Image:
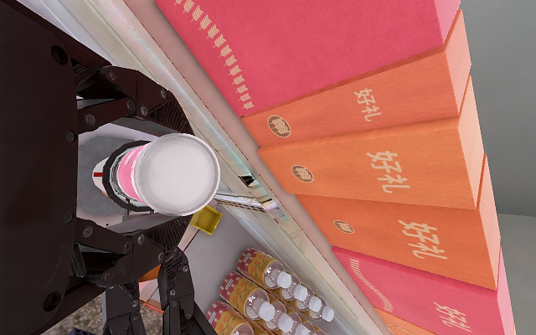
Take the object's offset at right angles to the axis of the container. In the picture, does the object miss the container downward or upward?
It misses upward in the picture.
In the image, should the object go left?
Yes
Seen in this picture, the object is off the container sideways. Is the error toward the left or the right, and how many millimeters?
Toward the right, 2.8 mm
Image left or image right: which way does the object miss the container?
Image right
